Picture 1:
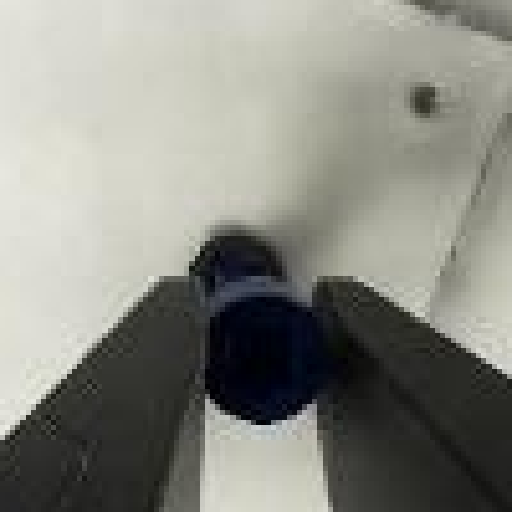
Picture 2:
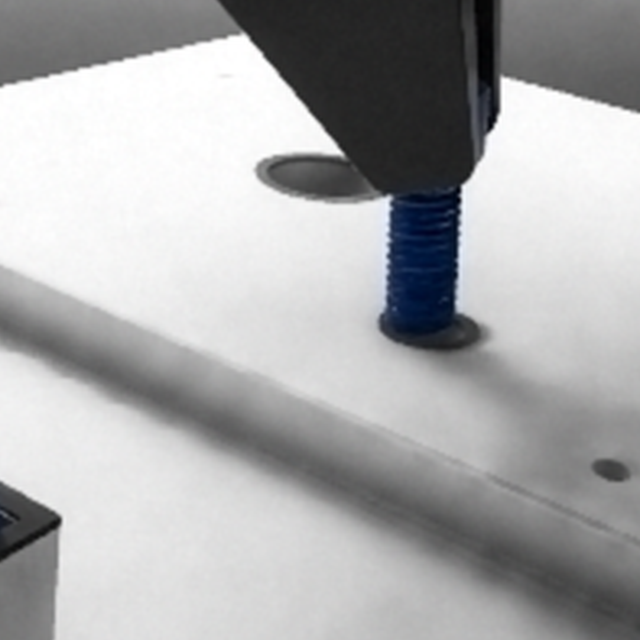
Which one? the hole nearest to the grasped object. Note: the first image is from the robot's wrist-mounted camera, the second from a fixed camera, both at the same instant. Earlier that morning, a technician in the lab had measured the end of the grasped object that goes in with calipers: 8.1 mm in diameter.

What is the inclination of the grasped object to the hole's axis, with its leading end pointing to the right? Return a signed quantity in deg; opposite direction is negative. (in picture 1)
-1.1

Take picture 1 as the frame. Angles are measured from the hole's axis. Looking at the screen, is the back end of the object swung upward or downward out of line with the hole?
downward

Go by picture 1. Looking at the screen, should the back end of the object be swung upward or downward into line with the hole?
upward
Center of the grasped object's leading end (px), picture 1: (243, 291)
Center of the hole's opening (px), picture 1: (236, 282)
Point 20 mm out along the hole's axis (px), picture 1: (244, 310)
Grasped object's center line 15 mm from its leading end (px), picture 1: (252, 323)
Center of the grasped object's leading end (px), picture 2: (420, 320)
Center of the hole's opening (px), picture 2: (428, 326)
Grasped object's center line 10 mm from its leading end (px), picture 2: (423, 239)
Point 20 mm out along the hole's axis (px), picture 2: (450, 163)
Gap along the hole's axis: 0.9 mm
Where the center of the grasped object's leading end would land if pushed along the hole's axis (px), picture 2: (419, 327)
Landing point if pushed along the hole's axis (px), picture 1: (243, 290)
